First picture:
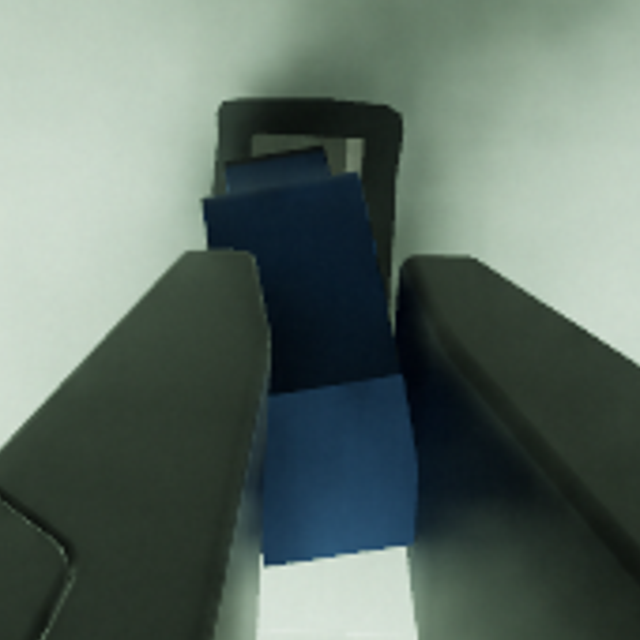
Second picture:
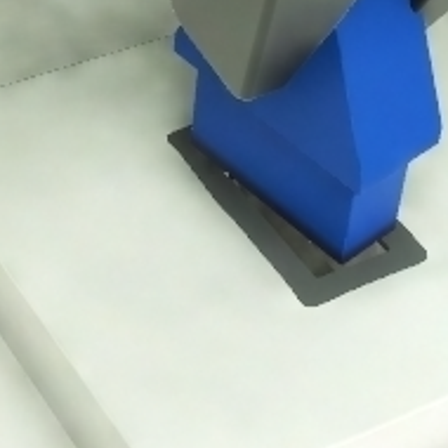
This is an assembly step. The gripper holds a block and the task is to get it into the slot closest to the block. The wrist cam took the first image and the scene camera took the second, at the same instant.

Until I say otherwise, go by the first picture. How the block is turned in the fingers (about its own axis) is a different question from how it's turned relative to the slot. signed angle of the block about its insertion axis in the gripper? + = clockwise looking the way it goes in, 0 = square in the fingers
-11.5°

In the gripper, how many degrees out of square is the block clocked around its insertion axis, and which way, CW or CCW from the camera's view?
11.5° CCW

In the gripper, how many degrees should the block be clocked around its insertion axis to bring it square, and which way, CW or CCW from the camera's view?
11.5° CW

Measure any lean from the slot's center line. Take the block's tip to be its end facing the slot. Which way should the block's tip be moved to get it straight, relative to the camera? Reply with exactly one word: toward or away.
away

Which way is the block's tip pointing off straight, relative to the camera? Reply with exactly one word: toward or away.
toward

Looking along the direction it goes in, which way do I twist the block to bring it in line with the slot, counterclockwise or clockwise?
Twist it 13.5° clockwise.

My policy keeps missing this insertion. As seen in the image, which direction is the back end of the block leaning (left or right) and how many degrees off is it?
Left, 2.0 degrees

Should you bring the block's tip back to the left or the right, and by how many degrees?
The left, 2.0°

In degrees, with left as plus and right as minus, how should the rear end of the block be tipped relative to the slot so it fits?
-2.0°
